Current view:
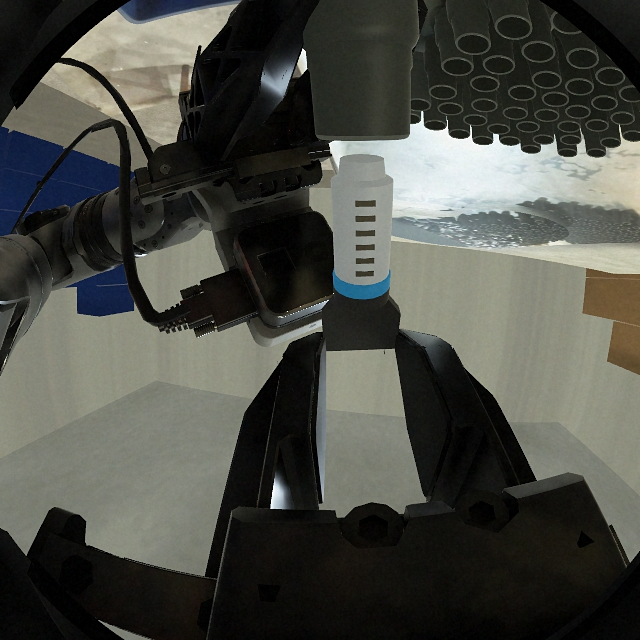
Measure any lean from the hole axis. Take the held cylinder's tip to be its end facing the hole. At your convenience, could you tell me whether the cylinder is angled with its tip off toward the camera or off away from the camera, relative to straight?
Toward
